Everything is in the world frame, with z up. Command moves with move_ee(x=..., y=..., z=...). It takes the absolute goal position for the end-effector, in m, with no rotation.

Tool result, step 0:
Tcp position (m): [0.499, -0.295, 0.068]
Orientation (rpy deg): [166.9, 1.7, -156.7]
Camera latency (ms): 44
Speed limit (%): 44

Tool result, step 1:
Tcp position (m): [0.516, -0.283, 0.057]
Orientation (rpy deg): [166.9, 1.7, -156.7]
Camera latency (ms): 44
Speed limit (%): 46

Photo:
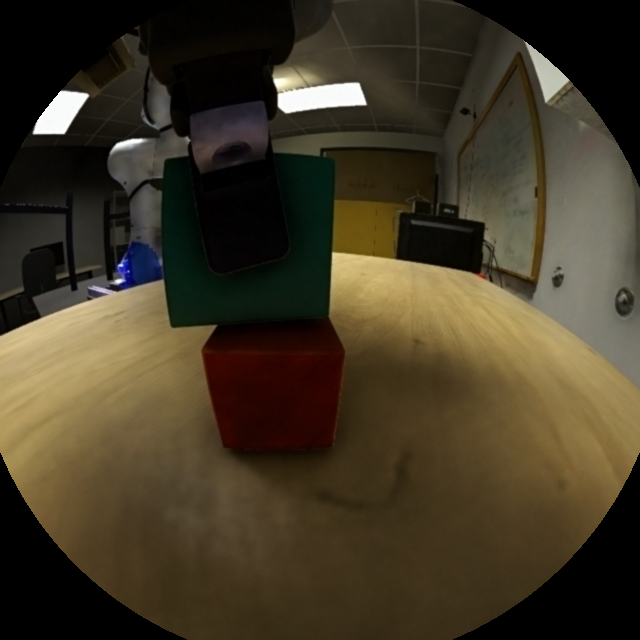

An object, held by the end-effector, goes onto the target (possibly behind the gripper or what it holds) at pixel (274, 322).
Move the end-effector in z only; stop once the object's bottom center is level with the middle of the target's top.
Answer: move_ee(x=0.516, y=-0.283, z=0.055)
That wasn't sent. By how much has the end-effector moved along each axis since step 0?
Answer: [0.017, 0.012, -0.011]
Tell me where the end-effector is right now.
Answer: [0.516, -0.283, 0.057]
